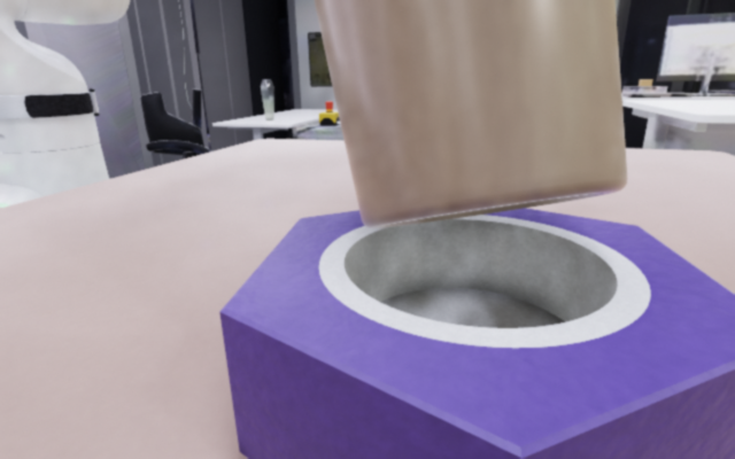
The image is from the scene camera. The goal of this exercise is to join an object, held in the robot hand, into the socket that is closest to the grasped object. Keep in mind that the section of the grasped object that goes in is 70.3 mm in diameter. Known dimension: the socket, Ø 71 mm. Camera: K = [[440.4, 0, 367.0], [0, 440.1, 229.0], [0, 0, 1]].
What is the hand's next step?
Swing the object's rear end 12 degrees right and 18 degrees toward the camera, pivoting on its lower end. Shift the object 2.8 mm left and 1.3 mm toward the camera. Then guide it straight in.
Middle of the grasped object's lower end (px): (486,212)
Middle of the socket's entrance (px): (472,258)
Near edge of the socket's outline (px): (465,325)
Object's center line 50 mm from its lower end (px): (458,29)
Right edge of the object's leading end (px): (621,191)
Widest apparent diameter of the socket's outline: 273 px
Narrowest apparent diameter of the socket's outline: 106 px
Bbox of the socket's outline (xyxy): [344, 219, 616, 327]
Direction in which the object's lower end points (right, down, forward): [0.14, 0.99, -0.02]
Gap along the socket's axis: 13.4 mm
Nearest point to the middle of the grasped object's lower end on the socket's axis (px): (475,212)
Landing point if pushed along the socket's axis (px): (482,257)
